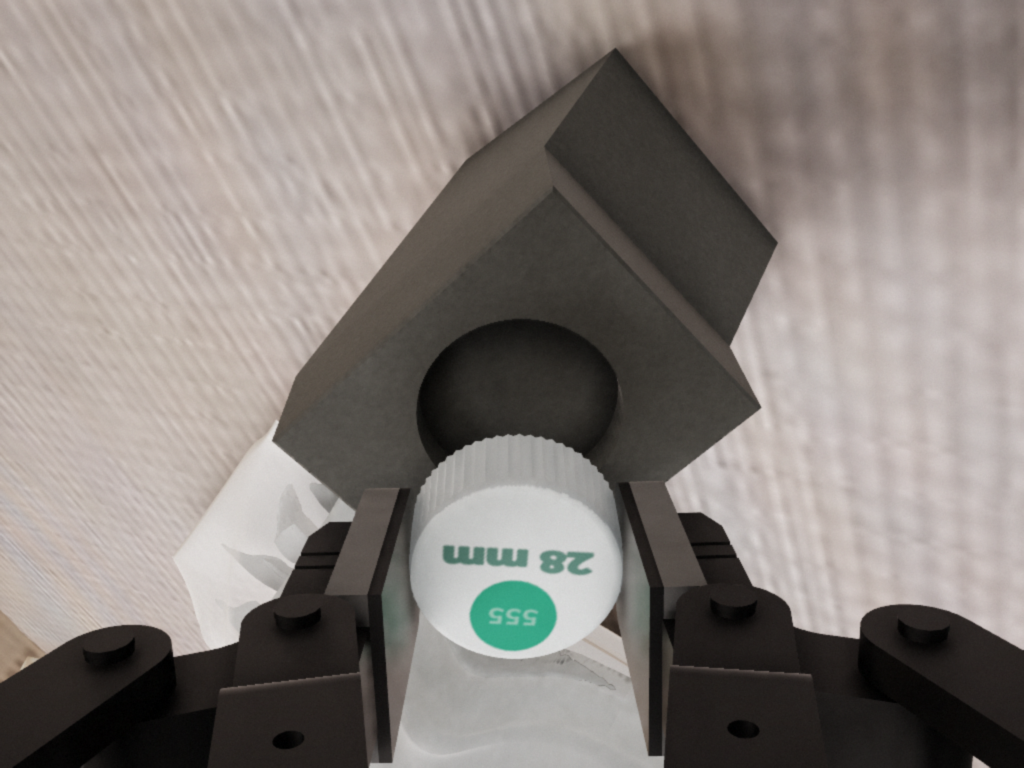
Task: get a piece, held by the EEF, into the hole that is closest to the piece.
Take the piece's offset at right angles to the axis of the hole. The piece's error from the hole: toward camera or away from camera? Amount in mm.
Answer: Away from camera, 11.3 mm.
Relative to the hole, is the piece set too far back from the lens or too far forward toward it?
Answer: Too far back from the lens, 11.3 mm.
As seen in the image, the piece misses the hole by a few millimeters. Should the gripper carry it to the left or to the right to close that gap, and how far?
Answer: To the right, 1.7 mm
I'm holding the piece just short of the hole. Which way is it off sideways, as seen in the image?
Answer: Left.
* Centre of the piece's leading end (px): (515, 524)
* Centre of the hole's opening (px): (520, 415)
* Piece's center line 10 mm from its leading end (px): (516, 562)
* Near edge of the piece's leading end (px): (509, 432)
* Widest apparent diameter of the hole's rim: 207 px
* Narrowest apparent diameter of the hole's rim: 184 px
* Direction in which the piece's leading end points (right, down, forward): [-0.01, -0.43, 0.90]
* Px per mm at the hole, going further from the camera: 5.7
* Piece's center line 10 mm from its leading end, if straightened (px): (517, 562)
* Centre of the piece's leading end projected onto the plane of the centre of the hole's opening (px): (513, 478)
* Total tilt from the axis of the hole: 1°
